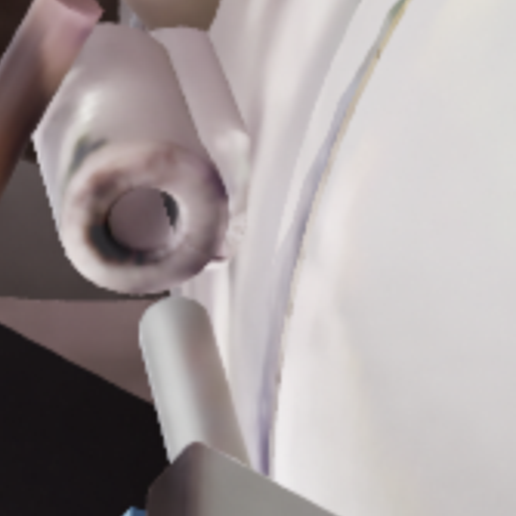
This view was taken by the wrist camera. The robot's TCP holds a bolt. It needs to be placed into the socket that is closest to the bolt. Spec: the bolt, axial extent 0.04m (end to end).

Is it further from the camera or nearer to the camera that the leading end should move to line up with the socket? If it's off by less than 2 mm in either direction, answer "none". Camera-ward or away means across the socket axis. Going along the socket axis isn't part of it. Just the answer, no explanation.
none
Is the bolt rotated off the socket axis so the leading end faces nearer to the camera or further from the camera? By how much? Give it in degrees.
nearer, 7°
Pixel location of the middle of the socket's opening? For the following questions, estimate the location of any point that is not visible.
(146, 223)
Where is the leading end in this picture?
(173, 321)
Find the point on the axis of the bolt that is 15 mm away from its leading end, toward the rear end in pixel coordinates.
(205, 442)
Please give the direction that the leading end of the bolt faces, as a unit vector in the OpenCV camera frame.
[-0.14, -0.71, 0.69]
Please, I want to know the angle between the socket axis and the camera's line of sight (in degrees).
31°
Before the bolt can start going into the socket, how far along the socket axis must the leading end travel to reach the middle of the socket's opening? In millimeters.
16.0 mm
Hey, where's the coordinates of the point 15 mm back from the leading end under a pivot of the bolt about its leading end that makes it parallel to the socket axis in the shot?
(204, 423)
